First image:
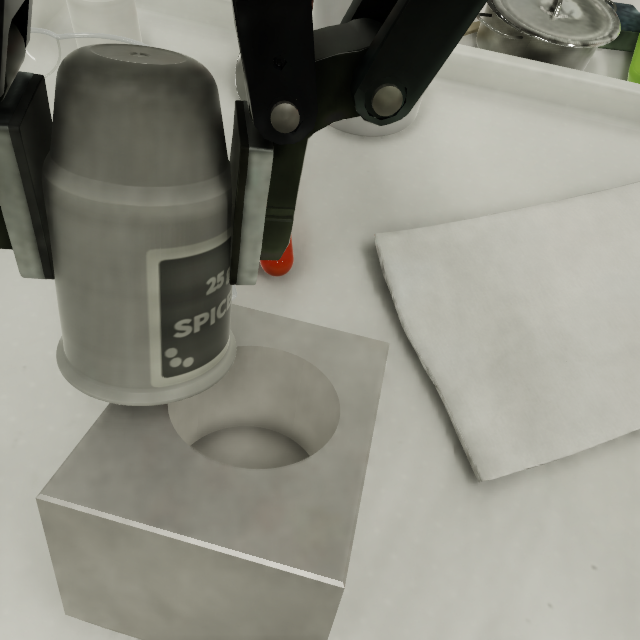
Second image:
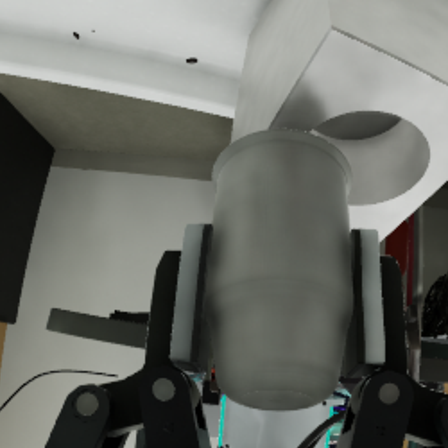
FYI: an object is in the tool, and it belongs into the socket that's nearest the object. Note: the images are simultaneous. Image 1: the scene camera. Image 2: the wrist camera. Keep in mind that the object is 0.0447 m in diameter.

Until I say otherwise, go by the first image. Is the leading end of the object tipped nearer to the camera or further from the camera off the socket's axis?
Nearer
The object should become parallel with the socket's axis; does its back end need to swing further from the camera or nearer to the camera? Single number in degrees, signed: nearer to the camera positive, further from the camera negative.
1.7
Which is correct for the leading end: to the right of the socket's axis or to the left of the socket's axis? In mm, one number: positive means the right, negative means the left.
-28.7
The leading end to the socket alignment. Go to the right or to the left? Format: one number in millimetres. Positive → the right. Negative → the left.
28.7
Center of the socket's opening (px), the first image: (256, 399)
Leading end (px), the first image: (150, 351)
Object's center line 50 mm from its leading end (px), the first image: (143, 167)
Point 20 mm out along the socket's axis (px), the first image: (262, 345)
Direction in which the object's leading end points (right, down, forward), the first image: [-0.14, 0.82, 0.56]
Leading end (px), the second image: (282, 177)
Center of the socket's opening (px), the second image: (363, 163)
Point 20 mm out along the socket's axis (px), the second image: (368, 207)
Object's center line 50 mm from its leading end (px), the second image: (278, 318)
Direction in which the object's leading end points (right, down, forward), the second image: [0.03, -0.80, 0.60]
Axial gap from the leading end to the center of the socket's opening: 13.4 mm
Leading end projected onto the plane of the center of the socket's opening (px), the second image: (282, 148)
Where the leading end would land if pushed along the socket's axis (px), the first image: (152, 389)
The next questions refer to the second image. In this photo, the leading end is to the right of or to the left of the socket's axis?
Left
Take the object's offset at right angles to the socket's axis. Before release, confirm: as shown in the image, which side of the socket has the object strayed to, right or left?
Left
